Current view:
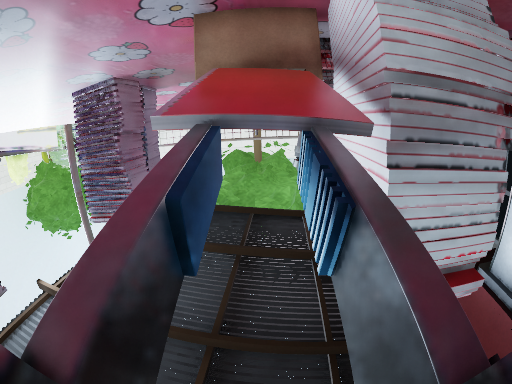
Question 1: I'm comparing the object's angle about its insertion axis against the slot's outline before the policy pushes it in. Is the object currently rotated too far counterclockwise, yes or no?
No.

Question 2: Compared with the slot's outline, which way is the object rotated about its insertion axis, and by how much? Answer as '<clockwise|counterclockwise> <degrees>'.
clockwise 5

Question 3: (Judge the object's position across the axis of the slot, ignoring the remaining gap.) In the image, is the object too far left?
No

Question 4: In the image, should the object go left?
Yes

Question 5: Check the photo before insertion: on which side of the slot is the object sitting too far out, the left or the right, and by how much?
The right, 1.6 mm

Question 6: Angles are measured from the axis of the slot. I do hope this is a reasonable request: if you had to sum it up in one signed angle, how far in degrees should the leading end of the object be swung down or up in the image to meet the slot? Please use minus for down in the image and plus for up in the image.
-20°

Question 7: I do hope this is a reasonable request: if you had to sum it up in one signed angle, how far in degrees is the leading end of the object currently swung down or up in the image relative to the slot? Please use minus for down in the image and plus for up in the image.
+20°
